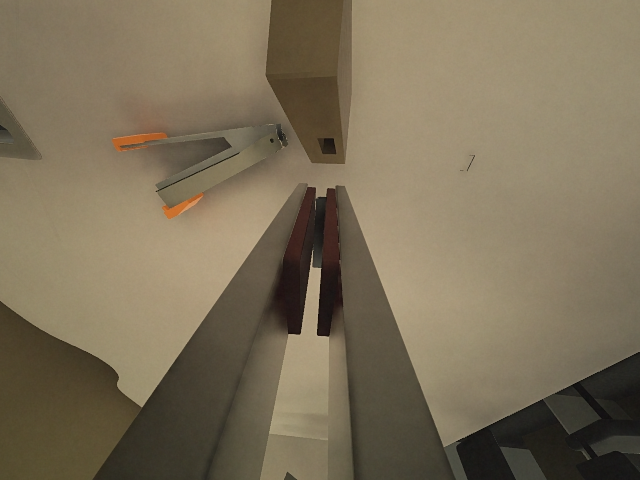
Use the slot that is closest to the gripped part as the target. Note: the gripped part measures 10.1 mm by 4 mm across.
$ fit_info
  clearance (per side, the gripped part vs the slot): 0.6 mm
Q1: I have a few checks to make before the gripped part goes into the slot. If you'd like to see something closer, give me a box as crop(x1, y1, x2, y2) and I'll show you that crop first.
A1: crop(190, 120, 380, 310)
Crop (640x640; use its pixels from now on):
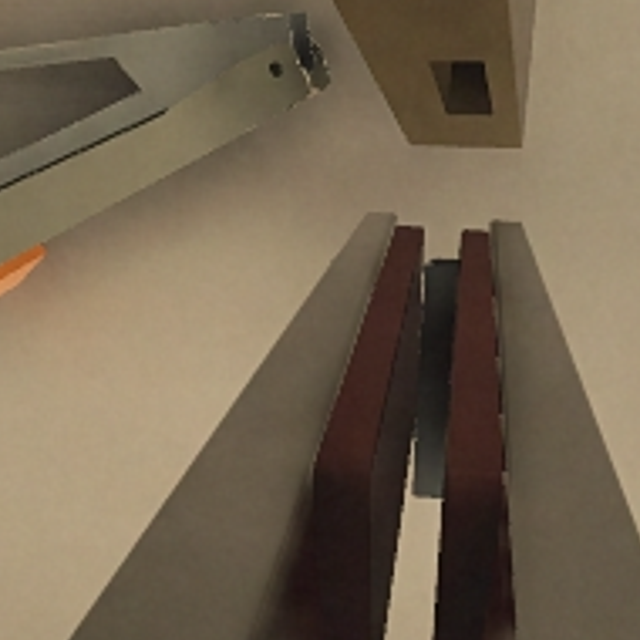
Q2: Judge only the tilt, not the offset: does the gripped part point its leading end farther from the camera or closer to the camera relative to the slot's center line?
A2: Closer
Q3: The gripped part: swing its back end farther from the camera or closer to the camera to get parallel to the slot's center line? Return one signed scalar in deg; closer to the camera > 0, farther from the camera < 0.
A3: 16
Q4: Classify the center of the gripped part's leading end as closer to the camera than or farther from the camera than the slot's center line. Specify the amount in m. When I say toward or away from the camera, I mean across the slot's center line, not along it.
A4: Farther, 0.004 m
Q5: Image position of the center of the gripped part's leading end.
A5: [445, 261]
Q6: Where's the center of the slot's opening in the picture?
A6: [463, 90]
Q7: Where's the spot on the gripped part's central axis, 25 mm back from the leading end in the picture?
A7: [431, 472]
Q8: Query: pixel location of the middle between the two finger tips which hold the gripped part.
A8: [437, 325]
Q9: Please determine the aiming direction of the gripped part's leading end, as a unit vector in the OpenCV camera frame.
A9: [0.06, -0.95, -0.29]
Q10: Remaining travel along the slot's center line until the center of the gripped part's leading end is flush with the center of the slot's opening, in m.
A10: 0.017 m
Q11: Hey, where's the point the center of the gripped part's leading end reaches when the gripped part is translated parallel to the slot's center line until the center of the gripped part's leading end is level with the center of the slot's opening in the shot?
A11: [459, 108]
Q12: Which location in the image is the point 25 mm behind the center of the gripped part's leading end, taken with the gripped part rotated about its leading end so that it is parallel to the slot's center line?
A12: [425, 488]
